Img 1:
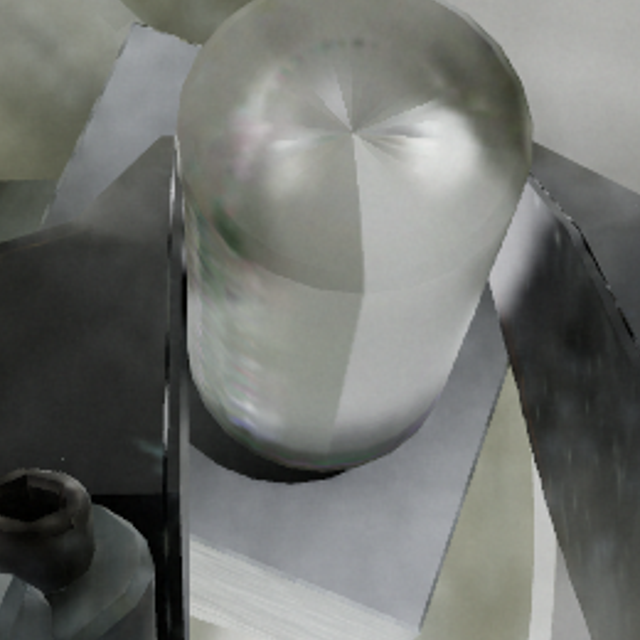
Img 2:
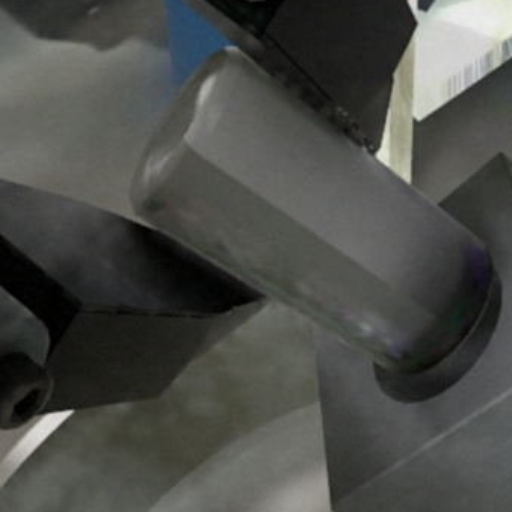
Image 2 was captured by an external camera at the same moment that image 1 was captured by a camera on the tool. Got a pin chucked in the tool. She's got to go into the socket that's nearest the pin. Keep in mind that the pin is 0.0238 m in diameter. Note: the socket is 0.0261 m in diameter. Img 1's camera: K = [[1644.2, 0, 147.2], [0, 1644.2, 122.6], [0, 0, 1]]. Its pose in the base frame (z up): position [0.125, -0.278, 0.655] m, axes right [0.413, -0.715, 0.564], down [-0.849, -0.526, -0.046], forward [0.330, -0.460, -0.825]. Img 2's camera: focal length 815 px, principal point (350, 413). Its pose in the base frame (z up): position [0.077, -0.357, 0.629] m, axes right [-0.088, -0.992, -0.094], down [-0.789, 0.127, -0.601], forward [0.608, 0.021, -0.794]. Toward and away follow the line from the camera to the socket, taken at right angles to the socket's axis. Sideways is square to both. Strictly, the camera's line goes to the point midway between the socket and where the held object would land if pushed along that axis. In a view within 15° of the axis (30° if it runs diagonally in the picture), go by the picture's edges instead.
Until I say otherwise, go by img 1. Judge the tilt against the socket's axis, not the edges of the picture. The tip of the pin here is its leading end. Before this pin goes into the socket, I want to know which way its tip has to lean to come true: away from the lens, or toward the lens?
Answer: Away from the lens
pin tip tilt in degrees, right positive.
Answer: 2.6
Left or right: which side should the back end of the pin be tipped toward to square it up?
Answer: Right
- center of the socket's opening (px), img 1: (286, 343)
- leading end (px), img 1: (317, 346)
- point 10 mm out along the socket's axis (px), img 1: (293, 313)
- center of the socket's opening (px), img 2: (433, 327)
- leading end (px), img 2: (436, 308)
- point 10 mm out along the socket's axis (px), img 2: (390, 296)
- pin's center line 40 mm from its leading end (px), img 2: (221, 158)
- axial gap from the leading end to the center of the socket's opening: 2.5 mm
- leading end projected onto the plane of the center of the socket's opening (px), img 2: (447, 316)
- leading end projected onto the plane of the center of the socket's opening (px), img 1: (314, 353)
